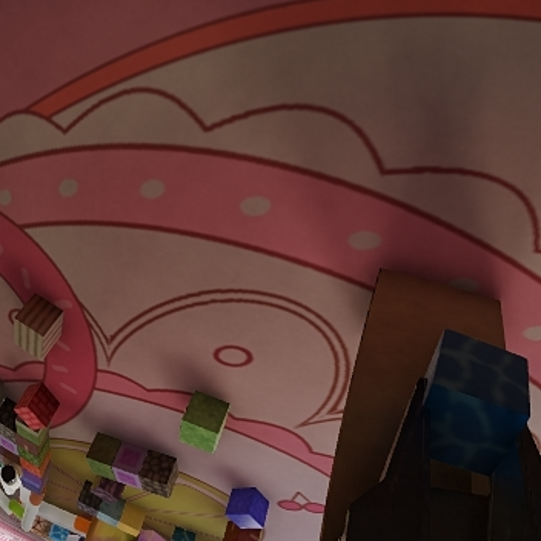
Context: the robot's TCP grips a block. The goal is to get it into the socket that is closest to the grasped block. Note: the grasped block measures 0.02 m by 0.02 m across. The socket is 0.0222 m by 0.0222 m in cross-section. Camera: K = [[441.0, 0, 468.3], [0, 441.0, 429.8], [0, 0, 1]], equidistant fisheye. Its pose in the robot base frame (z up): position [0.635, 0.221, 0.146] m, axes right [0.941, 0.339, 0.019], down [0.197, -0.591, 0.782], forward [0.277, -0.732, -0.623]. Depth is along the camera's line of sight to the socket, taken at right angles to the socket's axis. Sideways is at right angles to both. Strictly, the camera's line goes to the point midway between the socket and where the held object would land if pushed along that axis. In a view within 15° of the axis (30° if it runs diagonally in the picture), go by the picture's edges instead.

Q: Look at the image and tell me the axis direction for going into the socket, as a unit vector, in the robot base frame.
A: [0.00, -1.00, 0.00]
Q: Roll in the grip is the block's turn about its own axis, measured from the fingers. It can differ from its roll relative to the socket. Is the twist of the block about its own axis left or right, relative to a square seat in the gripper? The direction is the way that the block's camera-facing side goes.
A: Left
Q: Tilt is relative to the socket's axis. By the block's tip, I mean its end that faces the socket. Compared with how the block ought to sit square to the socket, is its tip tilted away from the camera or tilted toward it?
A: Toward it
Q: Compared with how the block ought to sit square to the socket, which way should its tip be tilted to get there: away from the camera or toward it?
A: Away from the camera
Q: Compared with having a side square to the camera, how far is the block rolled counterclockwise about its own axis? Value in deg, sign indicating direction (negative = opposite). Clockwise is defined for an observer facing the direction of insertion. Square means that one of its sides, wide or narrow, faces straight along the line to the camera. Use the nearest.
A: 13
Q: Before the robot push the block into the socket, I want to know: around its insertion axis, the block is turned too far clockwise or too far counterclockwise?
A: Too far clockwise
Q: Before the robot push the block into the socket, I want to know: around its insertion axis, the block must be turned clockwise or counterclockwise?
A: Counterclockwise
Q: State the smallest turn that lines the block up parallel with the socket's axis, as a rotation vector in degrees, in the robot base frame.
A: [5, 0, 1]
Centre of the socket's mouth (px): x=445, y=448
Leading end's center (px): x=452, y=433
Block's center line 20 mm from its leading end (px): x=485, y=368
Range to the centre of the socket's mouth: 10.6 cm
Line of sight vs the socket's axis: 39 degrees
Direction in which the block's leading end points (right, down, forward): [-0.36, 0.65, 0.67]
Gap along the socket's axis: 6.1 mm
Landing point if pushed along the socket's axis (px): x=444, y=448
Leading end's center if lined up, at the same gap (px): x=453, y=434
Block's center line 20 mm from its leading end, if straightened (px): x=484, y=373
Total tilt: 5 degrees
